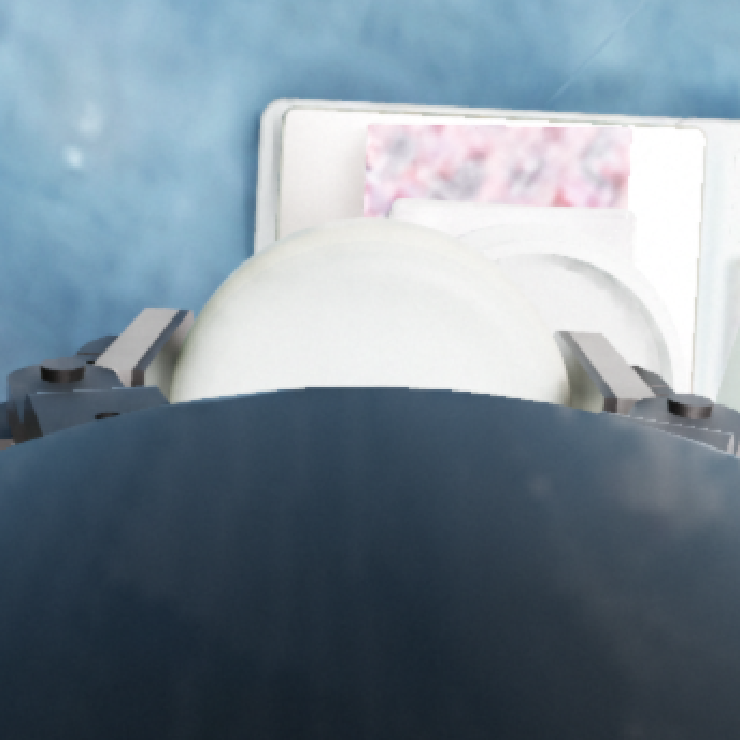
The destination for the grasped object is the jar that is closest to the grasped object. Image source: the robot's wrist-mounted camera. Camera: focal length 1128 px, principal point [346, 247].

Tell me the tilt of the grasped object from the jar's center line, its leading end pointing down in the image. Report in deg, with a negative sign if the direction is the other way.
-8
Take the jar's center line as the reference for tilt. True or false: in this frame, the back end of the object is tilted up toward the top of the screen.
False
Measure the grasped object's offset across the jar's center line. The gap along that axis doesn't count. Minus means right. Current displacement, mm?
25.0 mm
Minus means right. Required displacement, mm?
-25.0 mm
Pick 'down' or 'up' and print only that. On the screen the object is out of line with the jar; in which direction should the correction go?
up
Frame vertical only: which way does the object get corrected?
Toward the top
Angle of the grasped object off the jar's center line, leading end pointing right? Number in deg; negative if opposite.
0
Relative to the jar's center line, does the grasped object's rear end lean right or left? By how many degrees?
0°
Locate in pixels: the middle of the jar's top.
[537, 388]
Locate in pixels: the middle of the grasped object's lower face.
[368, 407]
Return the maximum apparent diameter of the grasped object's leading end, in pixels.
384 px
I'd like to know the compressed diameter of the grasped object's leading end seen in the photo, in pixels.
368 px
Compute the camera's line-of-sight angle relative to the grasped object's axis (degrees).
17°
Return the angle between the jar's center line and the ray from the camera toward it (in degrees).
11°
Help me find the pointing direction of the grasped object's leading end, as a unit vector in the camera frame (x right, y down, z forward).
[0.02, -0.16, 0.99]
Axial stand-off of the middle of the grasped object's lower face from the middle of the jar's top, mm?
Hard to tell from nearly end-on: about 0 to 18 mm. A side view would help.
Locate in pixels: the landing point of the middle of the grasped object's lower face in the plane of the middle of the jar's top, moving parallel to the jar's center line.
[369, 401]
